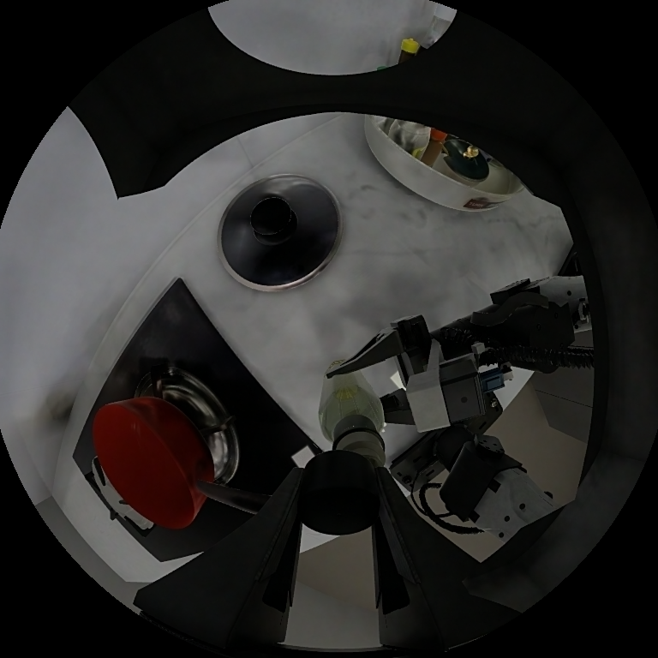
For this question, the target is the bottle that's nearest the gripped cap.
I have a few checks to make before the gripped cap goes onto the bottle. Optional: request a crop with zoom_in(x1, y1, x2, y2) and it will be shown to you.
zoom_in(270, 420, 400, 550)
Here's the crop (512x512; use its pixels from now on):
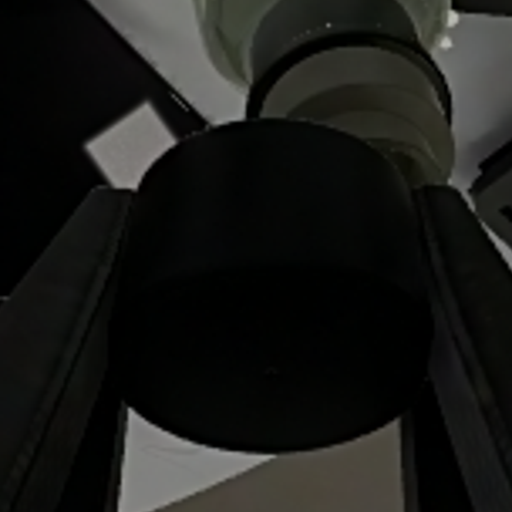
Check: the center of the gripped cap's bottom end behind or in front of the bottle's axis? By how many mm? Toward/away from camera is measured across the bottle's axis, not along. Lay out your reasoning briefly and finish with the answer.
Leading end at (271, 222), bottle at (367, 205)
Gap along the axis ≈ 7.9 mm
Pushed straight on, it lands at (270, 184)
Its miss has a component of 32.3 px toward the viewer
Scale that way ≈ 6.72 px/mm
Offset = 32.3 / 6.72 = 4.8 mm
Answer: 4.8 mm in front
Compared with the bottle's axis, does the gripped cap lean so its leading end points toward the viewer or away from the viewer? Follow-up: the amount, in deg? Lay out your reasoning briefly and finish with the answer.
If it were straight, the gripped cap would be seen about 36° from end-on
It's seen about 43° from end-on
Its back end leans 43 - 36 = 7° away from the viewer, so its leading end points toward the viewer
Answer: 7 degrees toward
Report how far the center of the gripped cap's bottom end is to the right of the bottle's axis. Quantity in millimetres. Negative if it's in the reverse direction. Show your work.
Leading end at (271, 222), bottle at (367, 205)
Gap along the axis ≈ 7.9 mm
Pushed straight on, it lands at (270, 184)
Its miss has a component of 93.5 px to the left
Scale that way ≈ 8.66 px/mm
Offset = 93.5 / 8.66 = 10.8 mm
Answer: -10.8
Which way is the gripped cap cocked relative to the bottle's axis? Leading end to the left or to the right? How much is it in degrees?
1 degree right
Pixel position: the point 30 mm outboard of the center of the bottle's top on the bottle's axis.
(400, 377)
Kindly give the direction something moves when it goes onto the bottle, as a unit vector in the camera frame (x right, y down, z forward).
[0.02, 0.00, 1.00]
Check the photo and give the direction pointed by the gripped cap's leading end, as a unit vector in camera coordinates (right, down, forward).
[0.03, -0.12, 0.99]
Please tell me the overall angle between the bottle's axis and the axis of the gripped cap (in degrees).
7
